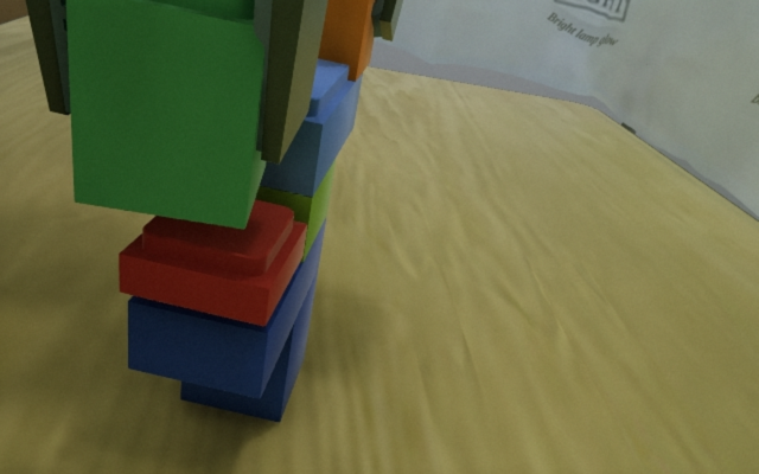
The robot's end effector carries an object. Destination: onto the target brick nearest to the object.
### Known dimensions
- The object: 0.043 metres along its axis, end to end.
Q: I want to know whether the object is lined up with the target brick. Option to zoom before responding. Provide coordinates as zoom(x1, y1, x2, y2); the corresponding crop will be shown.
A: zoom(0, 0, 470, 470)
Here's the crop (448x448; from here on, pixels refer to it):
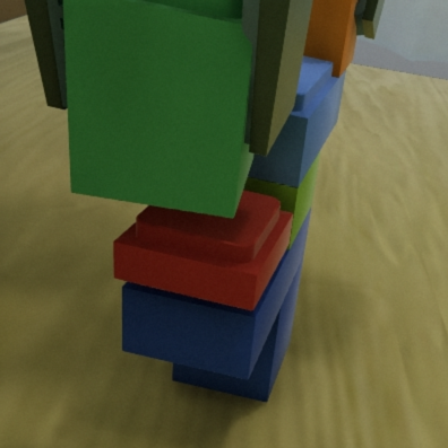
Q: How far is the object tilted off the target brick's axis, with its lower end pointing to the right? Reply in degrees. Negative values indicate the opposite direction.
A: -1
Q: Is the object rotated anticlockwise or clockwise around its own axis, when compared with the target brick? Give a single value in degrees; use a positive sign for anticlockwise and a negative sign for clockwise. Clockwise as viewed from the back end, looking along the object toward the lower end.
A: 10
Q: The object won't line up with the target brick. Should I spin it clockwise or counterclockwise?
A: Spin it 10° clockwise.
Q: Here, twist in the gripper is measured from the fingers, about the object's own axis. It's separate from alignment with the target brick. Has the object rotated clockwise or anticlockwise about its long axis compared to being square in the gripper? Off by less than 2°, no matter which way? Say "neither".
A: Anticlockwise
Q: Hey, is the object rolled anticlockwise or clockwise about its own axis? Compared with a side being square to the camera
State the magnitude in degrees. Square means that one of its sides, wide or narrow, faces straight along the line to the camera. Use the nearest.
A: 12° clockwise
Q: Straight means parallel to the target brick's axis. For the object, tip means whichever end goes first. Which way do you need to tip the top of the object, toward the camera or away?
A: away
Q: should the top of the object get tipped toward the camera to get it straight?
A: no
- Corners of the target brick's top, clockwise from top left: (129,219), (181,174), (284,198), (251,248)
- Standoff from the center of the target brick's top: 7.4 mm
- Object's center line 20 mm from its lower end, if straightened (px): (176,86)
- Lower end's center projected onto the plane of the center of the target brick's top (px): (172,202)
